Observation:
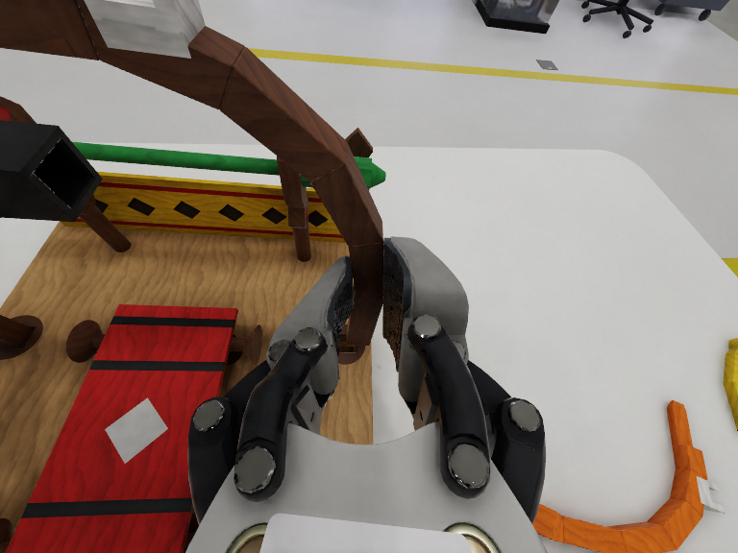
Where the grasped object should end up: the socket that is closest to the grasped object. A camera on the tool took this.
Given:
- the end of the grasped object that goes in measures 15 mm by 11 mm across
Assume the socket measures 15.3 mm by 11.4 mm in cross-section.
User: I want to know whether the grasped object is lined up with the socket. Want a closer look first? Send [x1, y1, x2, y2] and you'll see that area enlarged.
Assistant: [290, 270, 390, 370]
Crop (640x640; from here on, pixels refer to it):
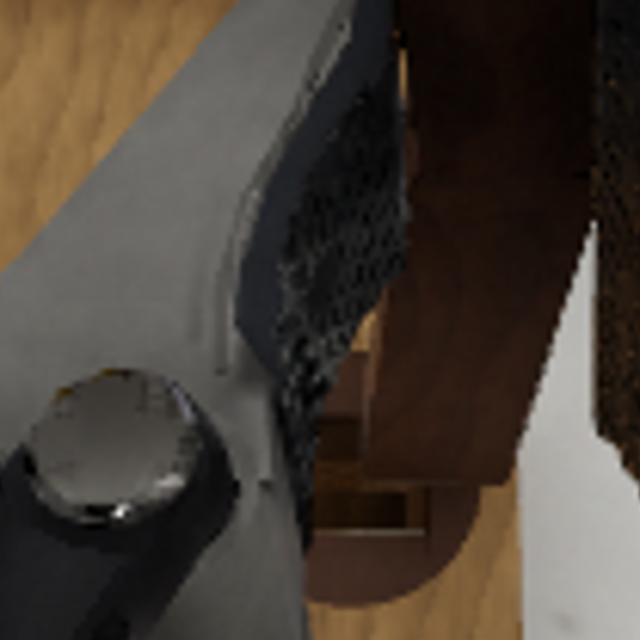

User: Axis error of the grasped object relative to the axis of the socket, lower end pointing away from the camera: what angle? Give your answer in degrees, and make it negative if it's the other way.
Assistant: -4

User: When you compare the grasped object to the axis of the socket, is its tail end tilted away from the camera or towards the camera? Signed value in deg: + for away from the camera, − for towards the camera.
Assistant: 4

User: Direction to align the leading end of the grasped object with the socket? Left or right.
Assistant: Left

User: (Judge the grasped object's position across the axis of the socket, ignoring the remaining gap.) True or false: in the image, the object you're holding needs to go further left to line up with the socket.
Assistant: True

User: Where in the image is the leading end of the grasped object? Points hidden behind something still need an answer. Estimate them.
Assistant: [432, 445]

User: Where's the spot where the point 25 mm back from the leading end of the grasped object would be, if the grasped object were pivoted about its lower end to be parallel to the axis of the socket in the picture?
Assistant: [455, 358]

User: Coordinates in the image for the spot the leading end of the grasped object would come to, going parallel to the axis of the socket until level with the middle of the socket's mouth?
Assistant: [426, 465]

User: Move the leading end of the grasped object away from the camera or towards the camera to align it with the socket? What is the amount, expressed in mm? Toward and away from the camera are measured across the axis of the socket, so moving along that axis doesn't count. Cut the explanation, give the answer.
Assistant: 3 mm towards

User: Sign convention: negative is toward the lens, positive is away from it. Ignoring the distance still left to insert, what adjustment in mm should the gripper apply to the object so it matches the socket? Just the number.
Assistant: -3

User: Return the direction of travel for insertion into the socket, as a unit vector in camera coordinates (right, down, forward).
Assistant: [-0.12, 0.50, 0.86]

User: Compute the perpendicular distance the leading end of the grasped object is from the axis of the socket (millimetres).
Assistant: 8
